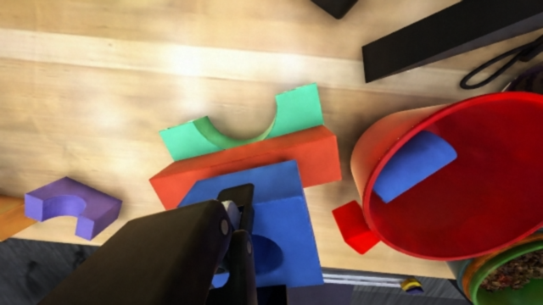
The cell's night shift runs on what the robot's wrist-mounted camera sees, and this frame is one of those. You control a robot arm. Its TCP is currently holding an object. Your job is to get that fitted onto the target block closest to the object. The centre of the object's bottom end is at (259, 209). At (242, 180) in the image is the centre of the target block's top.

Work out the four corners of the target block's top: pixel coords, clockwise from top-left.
(146, 180), (336, 134), (343, 181), (168, 217)
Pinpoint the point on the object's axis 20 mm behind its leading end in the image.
(256, 230)
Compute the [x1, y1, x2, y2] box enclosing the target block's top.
[146, 134, 343, 217]
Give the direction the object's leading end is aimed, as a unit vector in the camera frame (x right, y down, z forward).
[0.05, -0.43, 0.90]
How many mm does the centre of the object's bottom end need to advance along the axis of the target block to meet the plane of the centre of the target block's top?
5 mm
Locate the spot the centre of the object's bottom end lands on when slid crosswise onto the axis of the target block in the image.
(241, 184)
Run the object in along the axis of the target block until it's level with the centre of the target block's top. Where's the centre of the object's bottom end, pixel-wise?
(259, 205)
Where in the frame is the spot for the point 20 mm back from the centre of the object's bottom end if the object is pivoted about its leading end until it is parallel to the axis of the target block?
(256, 228)
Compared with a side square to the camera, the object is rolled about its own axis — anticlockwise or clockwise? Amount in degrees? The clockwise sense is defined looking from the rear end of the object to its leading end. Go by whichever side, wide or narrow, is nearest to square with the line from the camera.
24° anticlockwise
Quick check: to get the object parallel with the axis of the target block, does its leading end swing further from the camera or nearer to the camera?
Further
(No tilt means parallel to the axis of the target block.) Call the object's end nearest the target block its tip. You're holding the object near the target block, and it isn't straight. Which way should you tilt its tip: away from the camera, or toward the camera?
away
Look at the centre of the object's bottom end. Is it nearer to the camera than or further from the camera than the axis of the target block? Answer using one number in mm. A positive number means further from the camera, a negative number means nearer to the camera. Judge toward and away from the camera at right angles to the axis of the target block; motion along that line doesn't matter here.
19
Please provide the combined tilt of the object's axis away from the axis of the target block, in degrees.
5
